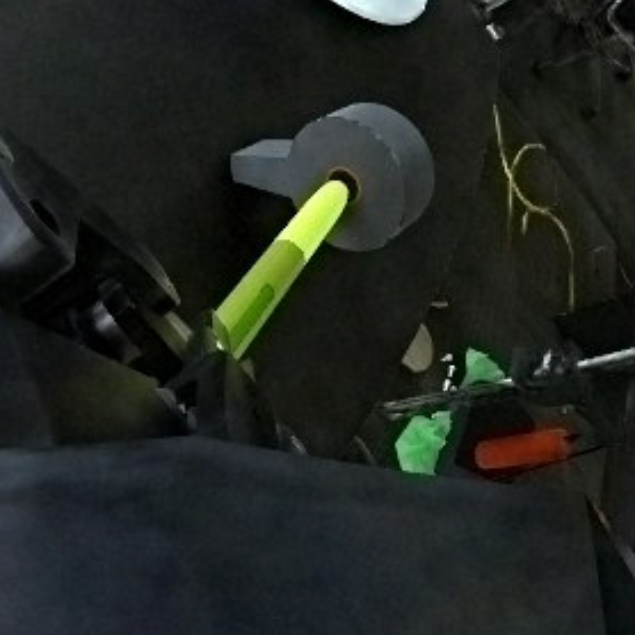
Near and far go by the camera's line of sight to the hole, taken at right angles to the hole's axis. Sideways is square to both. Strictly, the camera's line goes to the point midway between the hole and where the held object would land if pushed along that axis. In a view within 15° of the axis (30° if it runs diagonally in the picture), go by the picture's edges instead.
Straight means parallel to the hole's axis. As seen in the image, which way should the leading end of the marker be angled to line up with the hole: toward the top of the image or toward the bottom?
bottom
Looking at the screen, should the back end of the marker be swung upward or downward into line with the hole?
upward
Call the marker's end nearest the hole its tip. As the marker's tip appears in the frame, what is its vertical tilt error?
Tip tilted up
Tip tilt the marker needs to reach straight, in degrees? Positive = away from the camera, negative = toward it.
-10°
